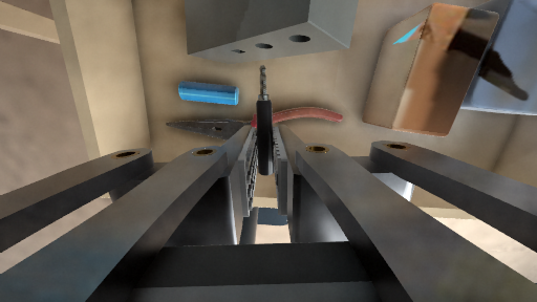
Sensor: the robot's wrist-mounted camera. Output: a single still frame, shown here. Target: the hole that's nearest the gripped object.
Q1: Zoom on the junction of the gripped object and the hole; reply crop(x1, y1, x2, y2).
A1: crop(210, 0, 360, 150)
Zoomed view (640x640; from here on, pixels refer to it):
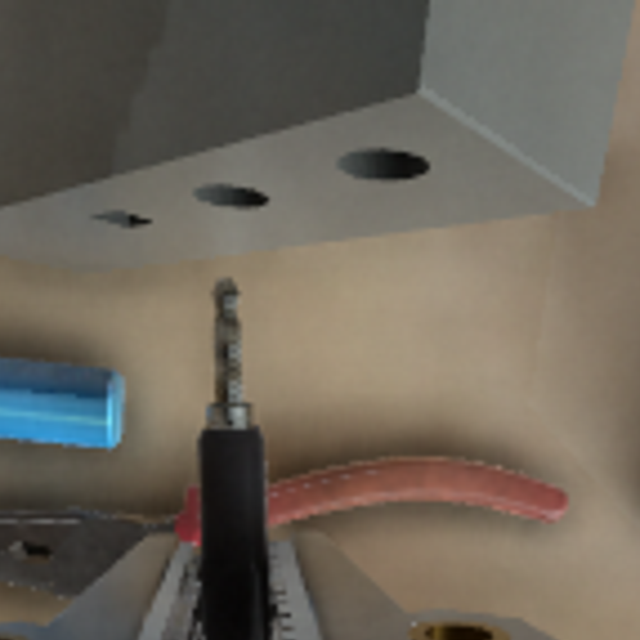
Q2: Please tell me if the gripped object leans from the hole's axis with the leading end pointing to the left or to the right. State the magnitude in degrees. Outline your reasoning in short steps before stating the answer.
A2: Leading end at (224, 277)
30 mm back along its center line: (233, 526)
If it were straight, that would be at (209, 529)
The difference has a component of 24.7 px to the right
At about 7.54 px/mm, that's 24.7 / 7.54 = 3.3 mm
Its tail end leans asin(3.3 / 30) = 6° that way, so its leading end points to the left
=> Left, 6°
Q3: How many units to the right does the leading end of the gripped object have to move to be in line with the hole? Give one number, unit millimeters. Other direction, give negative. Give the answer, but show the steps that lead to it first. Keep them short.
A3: Leading end at (224, 277), hole at (231, 197)
Gap along the axis ≈ 9.9 mm
Pushed straight in, it lands at (230, 183)
Its miss has a component of 1.5 px to the left
Scale that way ≈ 8.42 px/mm
Offset = 1.5 / 8.42 = 0.2 mm
=> 0.2
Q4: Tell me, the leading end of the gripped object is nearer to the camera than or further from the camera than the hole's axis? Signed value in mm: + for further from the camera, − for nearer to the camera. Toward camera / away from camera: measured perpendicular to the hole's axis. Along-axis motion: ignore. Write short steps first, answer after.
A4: Leading end at (224, 277), hole at (231, 197)
Gap along the axis ≈ 9.9 mm
Pushed straight in, it lands at (230, 183)
Its miss has a component of 13.8 px nearer to the camera
Scale that way ≈ 2.46 px/mm
Offset = 13.8 / 2.46 = 5.6 mm
=> -5.6
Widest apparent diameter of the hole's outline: 78 px
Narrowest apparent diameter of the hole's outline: 22 px
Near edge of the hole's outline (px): (232, 185)
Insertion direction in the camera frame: [0.08, -0.95, -0.29]
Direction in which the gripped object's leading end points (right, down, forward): [-0.03, -0.93, -0.37]
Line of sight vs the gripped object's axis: 85°
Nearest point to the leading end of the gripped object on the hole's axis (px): (225, 286)
